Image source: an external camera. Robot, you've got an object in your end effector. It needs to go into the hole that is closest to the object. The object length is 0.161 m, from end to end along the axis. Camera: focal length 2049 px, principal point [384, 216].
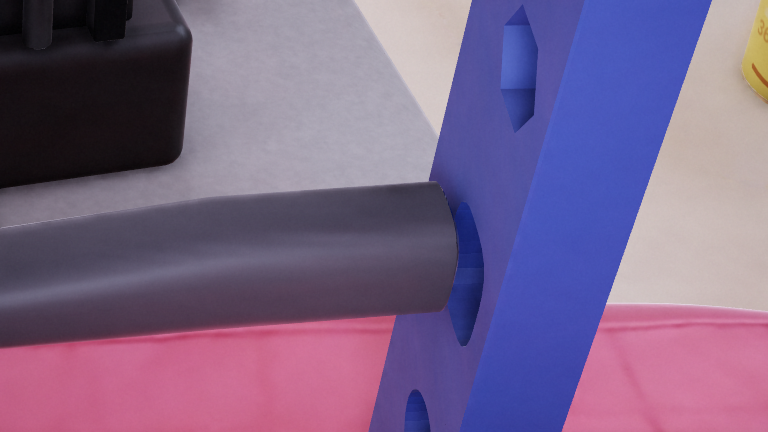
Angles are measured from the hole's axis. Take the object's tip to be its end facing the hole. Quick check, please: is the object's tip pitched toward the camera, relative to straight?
No

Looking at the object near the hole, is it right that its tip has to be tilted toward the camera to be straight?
Yes

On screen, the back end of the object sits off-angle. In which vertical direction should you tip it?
Up

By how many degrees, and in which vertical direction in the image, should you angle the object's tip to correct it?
2° down

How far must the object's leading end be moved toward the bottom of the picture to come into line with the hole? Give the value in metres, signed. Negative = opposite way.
0.0056

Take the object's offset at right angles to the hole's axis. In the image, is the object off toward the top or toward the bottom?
Top

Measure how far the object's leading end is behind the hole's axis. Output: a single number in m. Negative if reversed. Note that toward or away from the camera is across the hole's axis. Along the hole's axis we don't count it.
0.0031

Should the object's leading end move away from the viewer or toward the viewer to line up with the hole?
toward

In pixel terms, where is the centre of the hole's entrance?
[463, 274]

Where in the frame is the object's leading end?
[440, 246]

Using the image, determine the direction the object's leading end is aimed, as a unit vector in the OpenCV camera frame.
[0.96, -0.06, 0.29]

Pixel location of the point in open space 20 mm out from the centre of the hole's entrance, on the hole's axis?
[363, 277]

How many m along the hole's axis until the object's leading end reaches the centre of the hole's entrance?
0.0036 m

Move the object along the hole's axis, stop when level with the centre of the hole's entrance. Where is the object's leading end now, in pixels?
[458, 246]

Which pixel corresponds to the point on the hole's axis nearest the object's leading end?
[445, 274]
